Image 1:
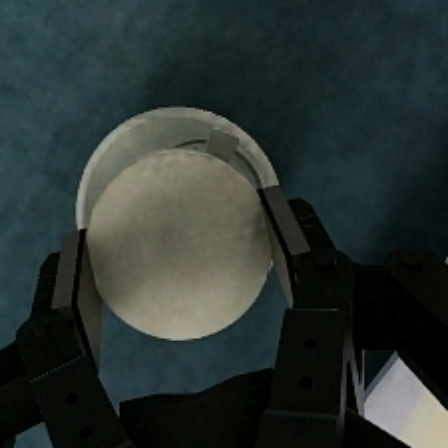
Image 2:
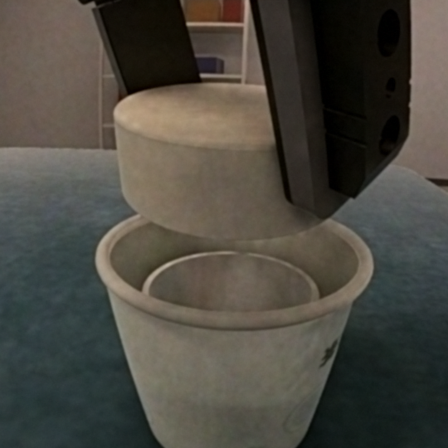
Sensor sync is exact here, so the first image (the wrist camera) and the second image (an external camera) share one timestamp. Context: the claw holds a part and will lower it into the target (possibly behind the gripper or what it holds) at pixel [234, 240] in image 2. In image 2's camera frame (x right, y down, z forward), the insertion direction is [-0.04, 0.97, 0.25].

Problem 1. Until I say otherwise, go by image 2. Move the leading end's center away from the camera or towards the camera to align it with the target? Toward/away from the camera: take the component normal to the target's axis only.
Away
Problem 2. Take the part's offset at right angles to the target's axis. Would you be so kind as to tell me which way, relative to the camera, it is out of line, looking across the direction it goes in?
Toward the camera
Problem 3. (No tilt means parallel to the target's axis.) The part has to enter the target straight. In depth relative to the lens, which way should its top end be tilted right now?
Away from the lens
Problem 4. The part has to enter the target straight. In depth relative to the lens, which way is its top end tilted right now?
Toward the lens
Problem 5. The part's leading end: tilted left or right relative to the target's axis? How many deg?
Left, 1 degree
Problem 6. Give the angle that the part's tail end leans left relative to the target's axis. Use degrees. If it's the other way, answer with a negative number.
-1
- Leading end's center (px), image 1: (178, 230)
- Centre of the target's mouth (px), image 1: (176, 212)
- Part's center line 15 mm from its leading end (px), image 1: (178, 241)
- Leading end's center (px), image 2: (232, 180)
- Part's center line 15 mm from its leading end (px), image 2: (235, 120)
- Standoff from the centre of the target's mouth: 17.6 mm
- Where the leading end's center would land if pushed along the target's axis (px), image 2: (230, 247)
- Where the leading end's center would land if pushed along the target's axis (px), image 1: (186, 222)
